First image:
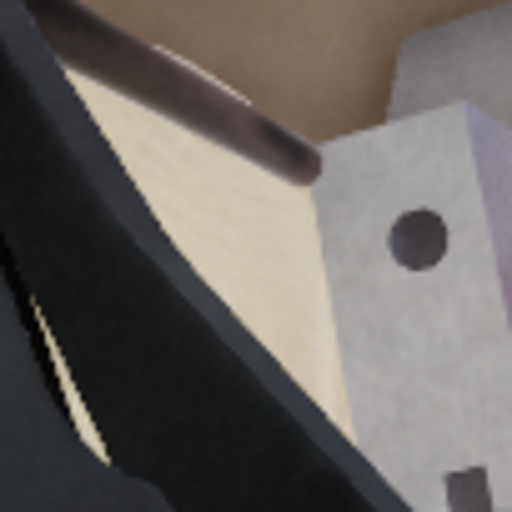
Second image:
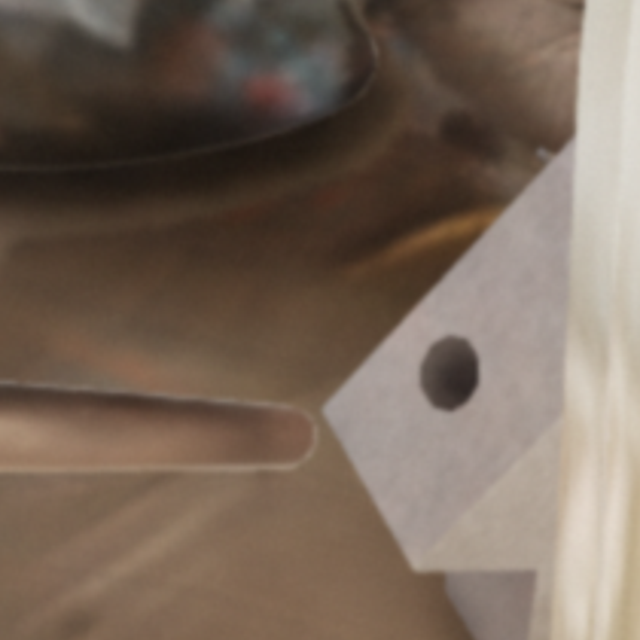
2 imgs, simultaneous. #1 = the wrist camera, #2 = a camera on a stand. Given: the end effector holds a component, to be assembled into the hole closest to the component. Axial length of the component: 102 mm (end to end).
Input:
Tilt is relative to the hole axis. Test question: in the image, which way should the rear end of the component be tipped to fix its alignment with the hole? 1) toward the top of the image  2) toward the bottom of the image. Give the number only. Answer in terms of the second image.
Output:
1

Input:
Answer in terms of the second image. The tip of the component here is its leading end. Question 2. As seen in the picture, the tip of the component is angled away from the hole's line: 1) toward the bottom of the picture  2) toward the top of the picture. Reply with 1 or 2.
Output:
2

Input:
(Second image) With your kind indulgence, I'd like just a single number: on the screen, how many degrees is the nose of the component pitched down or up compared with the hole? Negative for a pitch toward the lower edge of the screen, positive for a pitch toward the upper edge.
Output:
+6°

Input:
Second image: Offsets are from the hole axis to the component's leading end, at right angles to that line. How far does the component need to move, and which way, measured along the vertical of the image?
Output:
8 mm toward the top

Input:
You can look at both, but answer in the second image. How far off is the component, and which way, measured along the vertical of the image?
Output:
8 mm toward the bottom
